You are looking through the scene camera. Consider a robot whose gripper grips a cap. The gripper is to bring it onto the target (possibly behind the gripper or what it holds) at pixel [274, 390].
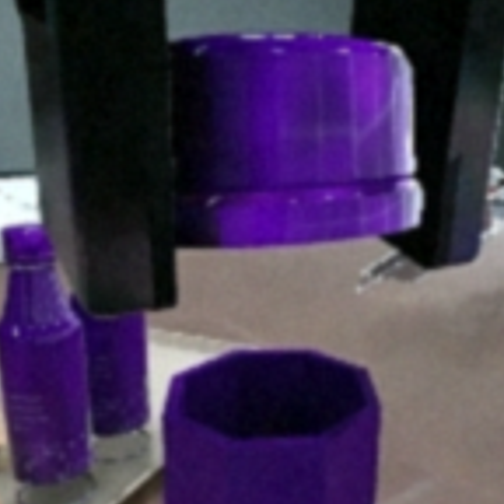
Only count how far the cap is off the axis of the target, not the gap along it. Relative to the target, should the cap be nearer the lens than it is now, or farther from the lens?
Nearer
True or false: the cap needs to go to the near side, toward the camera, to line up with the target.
True
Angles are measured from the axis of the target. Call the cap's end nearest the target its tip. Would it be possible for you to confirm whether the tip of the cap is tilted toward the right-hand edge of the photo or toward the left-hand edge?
It is tilted toward the right-hand edge.
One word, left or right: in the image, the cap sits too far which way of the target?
right
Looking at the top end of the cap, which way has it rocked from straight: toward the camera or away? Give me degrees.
Away from the camera, 7°
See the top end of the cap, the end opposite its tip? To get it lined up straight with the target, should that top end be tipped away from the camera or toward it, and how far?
Toward the camera, 7 degrees.
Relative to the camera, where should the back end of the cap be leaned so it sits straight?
Toward the camera
